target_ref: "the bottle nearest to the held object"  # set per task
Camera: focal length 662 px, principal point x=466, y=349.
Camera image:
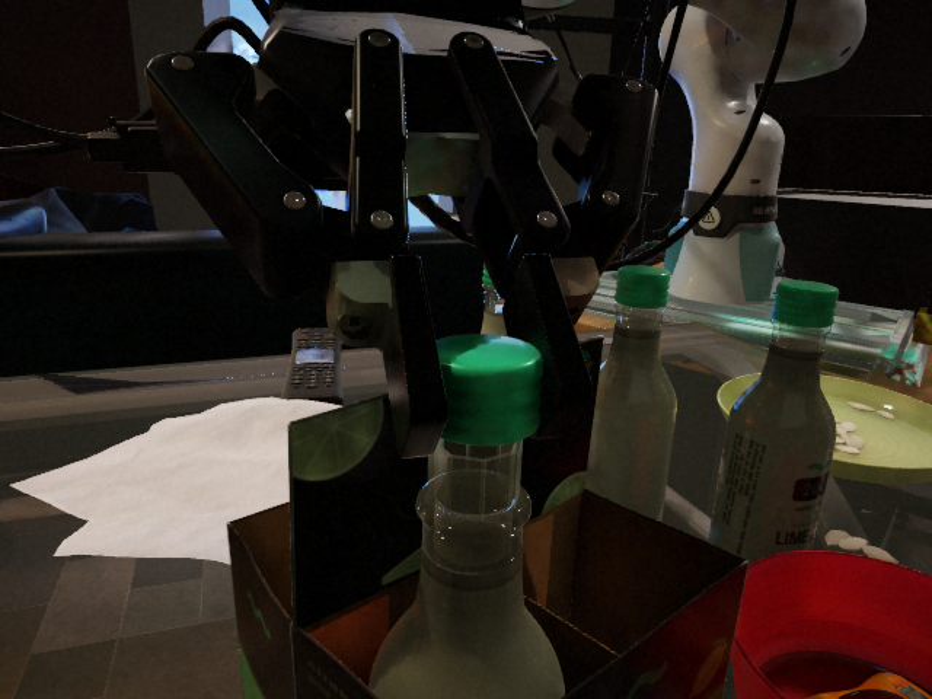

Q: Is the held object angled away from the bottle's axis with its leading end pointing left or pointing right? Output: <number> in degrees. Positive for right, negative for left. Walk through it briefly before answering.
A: Leading end at x=480, y=422
10 mm back along its center line: x=481, y=379
If it were straight, that would be at x=481, y=379
The difference has a component of 0.1 px right
At about 4.65 px/mm, that's 0.1 / 4.65 = 0.0 mm
Its back end leans asin(0.0 / 10) = 0° that way
=> 0
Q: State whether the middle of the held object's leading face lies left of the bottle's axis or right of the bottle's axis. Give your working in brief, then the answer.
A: Leading end at x=480, y=422, bottle at x=476, y=439
Gap along the axis ≈ 2.4 mm
Pushed straight on, it lands at x=479, y=432
Its miss has a component of 3.2 px right
Scale that way ≈ 4.58 px/mm
Offset = 3.2 / 4.58 = 0.7 mm
=> Right
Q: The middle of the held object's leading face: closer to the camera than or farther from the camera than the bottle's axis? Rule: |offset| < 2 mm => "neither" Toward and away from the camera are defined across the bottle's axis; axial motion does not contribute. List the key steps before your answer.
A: Leading end at x=480, y=422, bottle at x=476, y=439
Gap along the axis ≈ 2.4 mm
Pushed straight on, it lands at x=479, y=432
Its miss has a component of 7.6 px farther from the camera
Scale that way ≈ 1.98 px/mm
Offset = 7.6 / 1.98 = 3.8 mm
=> Farther
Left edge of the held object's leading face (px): x=421, y=419
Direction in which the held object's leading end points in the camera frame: [-0.03, 0.95, 0.30]
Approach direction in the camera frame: [-0.03, 0.95, 0.31]
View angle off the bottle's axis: 64°
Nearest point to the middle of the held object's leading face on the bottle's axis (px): x=476, y=429
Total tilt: 0°
